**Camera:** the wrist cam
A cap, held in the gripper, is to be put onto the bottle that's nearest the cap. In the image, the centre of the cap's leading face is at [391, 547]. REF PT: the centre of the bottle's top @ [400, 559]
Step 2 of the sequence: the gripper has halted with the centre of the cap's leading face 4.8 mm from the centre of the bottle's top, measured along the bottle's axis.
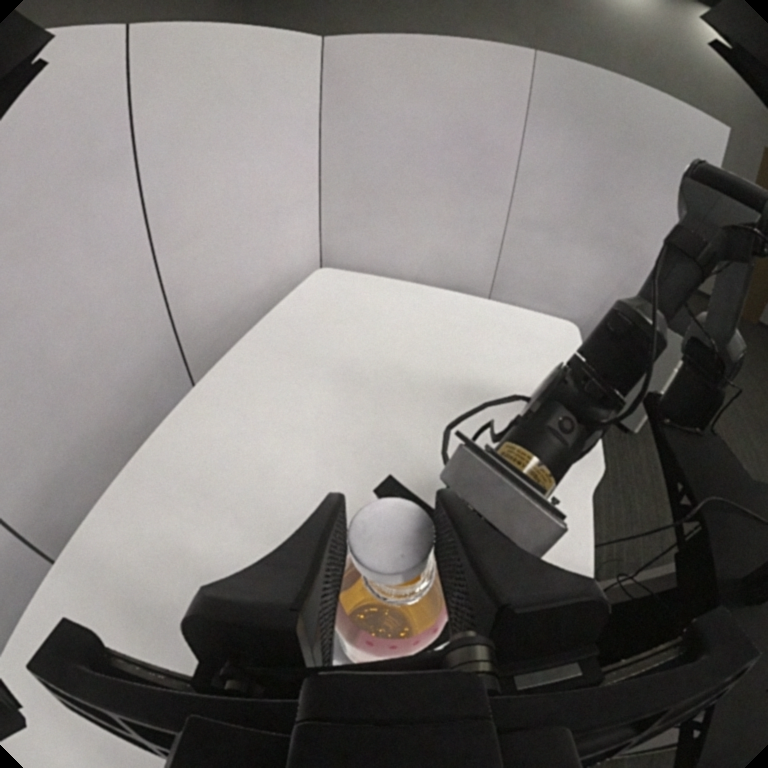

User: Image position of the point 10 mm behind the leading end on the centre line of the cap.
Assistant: [391, 536]

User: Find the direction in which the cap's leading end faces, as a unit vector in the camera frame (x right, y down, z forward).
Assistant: [0.04, 0.76, 0.65]

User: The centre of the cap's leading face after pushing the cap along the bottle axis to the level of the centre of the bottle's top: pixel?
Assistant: [390, 552]

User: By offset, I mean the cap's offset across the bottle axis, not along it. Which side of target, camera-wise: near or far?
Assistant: Far.

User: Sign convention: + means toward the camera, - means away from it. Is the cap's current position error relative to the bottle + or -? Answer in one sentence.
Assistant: The error is -.

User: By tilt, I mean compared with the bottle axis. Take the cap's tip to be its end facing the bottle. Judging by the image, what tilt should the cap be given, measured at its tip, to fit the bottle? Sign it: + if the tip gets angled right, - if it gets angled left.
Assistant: -5.6°

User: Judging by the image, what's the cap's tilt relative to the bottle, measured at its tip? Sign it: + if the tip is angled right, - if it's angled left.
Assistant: 5.6°
